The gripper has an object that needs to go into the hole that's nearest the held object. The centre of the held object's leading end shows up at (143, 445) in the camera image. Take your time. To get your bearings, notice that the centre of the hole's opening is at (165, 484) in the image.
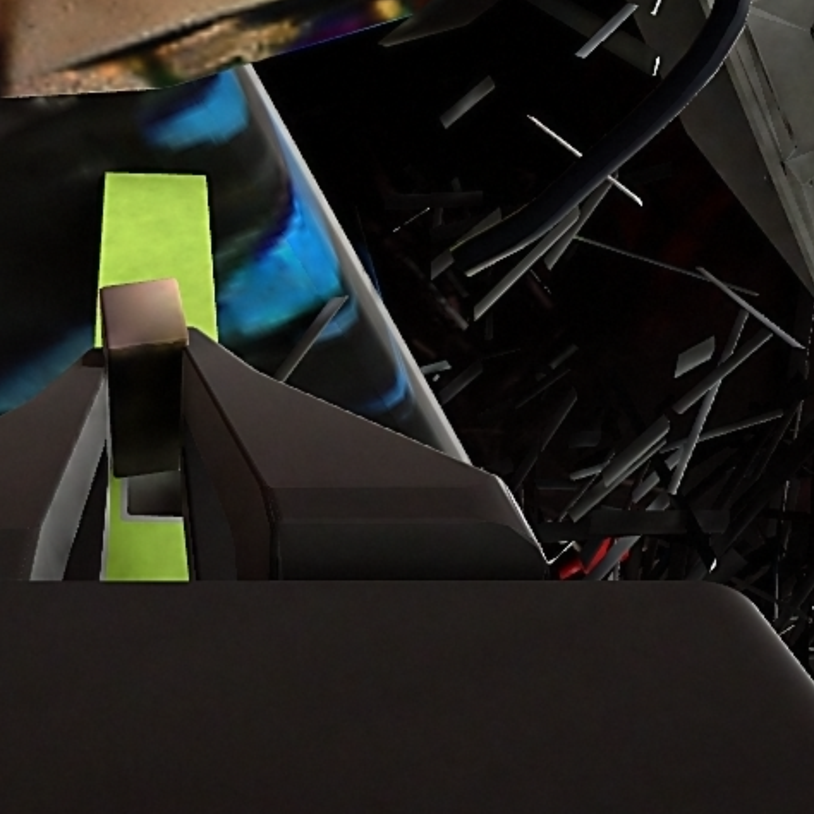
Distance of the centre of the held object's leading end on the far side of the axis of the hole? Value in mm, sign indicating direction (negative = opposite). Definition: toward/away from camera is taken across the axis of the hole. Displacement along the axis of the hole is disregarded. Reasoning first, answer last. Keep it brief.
Leading end at (143, 445), hole at (165, 484)
Gap along the axis ≈ 3.5 mm
Pushed straight in, it lands at (142, 458)
Its miss has a component of 23.7 px farther from the camera
Scale that way ≈ 5.47 px/mm
Offset = 23.7 / 5.47 = 4.3 mm
Answer: 4.3
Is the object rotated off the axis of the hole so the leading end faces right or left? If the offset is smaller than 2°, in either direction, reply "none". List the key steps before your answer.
Leading end at (143, 445)
30 mm back along its center line: (143, 350)
If it were straight, that would be at (148, 320)
The difference has a component of 3.4 px left
At about 6.92 px/mm, that's 3.4 / 6.92 = 0.5 mm
Its tail end leans asin(0.5 / 30) = 1° that way, so its leading end points right
Answer: none
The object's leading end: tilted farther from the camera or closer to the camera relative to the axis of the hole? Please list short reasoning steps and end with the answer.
If it were straight, the object would be seen about 35° from end-on
It's seen about 25° from end-on
Its tail end leans 35 - 25 = 10° closer to the camera, so its leading end points farther from the camera
Answer: farther
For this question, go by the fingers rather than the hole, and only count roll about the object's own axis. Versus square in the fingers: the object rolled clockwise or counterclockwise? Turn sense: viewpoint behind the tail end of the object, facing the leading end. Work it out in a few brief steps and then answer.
Across its leading end, its midline runs from (109, 450) to (176, 440)
Square in the fingers, that would run from (109, 445) to (176, 445)
So it's rolled about 8° counterclockwise
Answer: counterclockwise
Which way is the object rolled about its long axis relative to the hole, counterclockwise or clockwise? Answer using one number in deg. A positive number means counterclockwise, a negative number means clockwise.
9
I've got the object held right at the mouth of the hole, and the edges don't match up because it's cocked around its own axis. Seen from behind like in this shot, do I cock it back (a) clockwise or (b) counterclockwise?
a
